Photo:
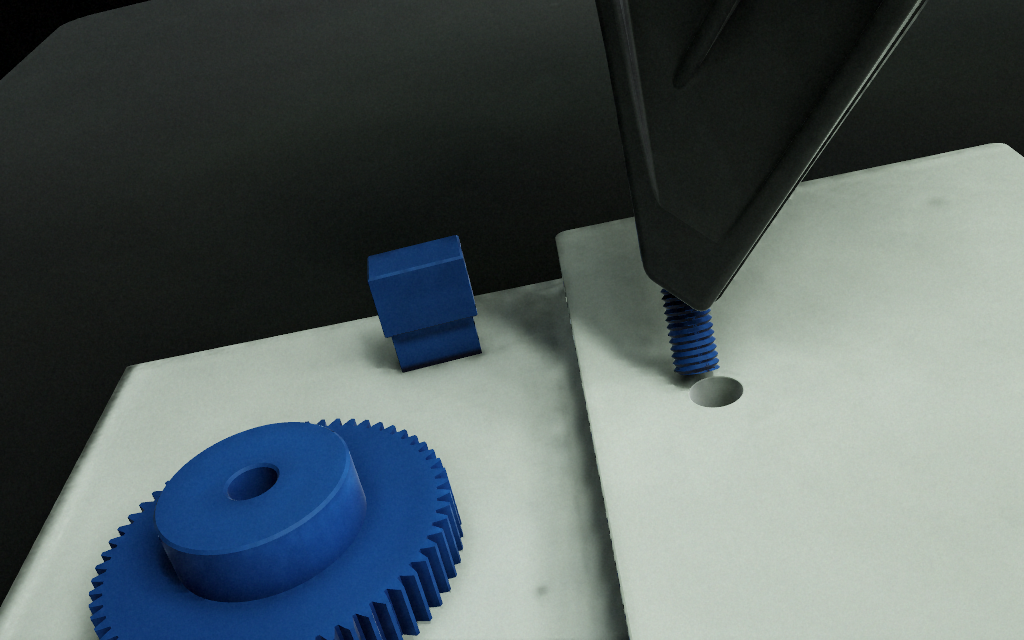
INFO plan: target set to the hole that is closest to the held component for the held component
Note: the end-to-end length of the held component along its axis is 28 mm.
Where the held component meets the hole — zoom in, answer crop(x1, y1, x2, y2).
crop(610, 280, 790, 460)
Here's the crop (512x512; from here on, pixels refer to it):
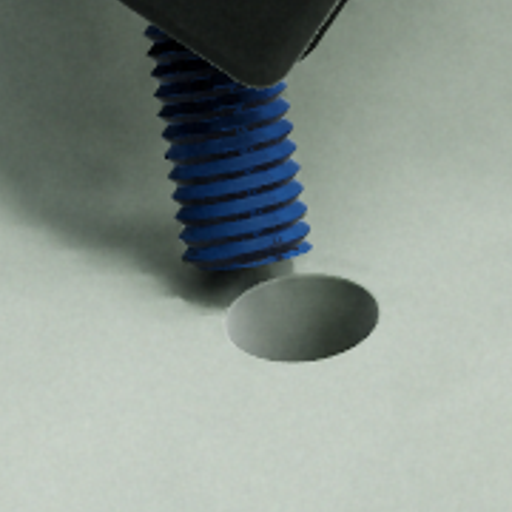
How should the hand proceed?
Tilt the held component's top 24 degrees to the near side, pivoting on its lower end. Move the held component 2.7 mm right and 3.7 mm to the near side. Then push it straight in.
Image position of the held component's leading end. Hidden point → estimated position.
(248,256)
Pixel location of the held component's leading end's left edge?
(182,266)
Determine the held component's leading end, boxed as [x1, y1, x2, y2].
[183, 242, 313, 271]
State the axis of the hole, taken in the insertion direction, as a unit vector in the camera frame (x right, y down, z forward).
[0.20, 0.85, 0.49]
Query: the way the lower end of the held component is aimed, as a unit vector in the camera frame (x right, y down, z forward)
[0.18, 0.98, 0.09]
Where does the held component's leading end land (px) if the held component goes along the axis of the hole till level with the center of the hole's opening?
(252,286)
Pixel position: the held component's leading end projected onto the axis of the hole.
(297,285)
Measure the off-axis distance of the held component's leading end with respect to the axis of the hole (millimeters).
4.6 mm
